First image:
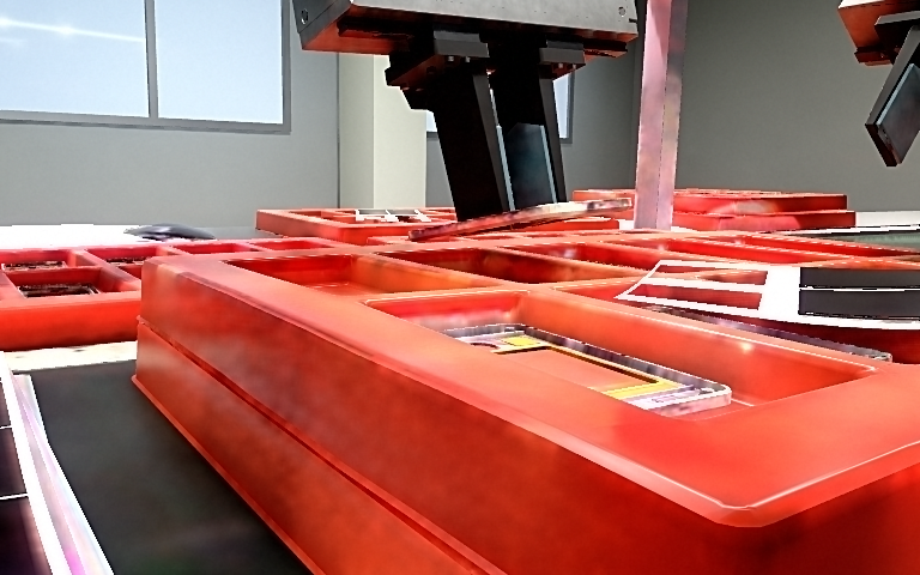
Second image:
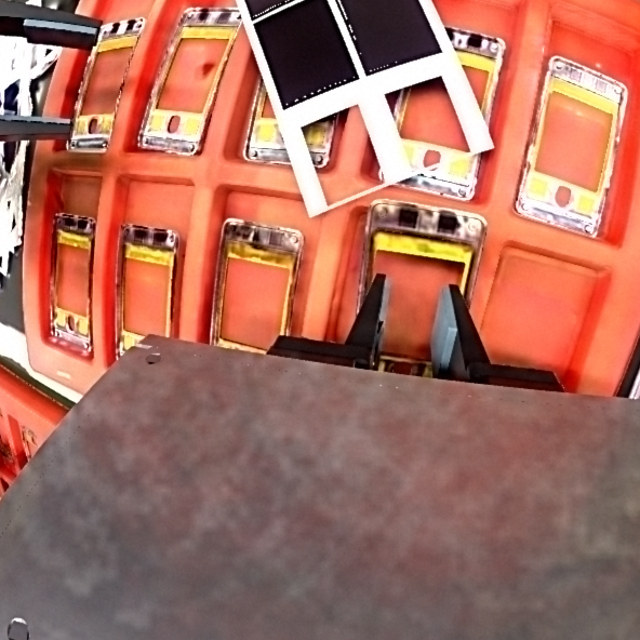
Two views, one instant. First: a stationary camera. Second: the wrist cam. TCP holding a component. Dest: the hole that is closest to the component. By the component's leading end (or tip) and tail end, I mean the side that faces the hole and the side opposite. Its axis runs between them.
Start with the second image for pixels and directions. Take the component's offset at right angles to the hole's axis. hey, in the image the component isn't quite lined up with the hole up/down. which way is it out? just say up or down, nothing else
up

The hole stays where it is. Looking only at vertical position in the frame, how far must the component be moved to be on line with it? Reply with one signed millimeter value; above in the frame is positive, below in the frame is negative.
-19.4 mm

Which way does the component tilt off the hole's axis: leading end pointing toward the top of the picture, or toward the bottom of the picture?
Up

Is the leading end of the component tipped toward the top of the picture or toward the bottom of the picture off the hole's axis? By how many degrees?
Up, 11 degrees

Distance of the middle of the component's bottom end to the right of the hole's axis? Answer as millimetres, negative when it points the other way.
12.5

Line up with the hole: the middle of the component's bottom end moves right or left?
Left

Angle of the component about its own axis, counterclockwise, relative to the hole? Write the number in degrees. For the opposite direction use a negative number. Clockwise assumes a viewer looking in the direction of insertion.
3

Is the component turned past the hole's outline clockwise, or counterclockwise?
counterclockwise
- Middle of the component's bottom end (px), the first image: [513, 227]
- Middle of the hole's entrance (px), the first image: [497, 263]
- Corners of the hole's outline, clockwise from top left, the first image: [370, 252], [475, 247], [650, 276], [528, 287]
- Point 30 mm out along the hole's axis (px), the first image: [498, 197]
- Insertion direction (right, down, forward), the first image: [-0.02, 0.99, 0.15]
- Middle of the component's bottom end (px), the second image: [411, 311]
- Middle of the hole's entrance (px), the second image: [387, 341]
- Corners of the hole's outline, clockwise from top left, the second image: [349, 203], [479, 231], [421, 457], [311, 434]
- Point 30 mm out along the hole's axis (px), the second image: [382, 361]
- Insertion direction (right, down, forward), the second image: [0.00, -0.24, 0.97]
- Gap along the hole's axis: 18.5 mm
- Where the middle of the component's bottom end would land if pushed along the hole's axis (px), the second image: [412, 303]
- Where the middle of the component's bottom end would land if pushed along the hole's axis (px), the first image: [512, 270]

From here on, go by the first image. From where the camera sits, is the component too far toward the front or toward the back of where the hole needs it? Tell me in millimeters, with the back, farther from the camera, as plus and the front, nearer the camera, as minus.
-22.1 mm

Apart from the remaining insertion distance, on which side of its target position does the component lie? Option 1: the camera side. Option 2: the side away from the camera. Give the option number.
1
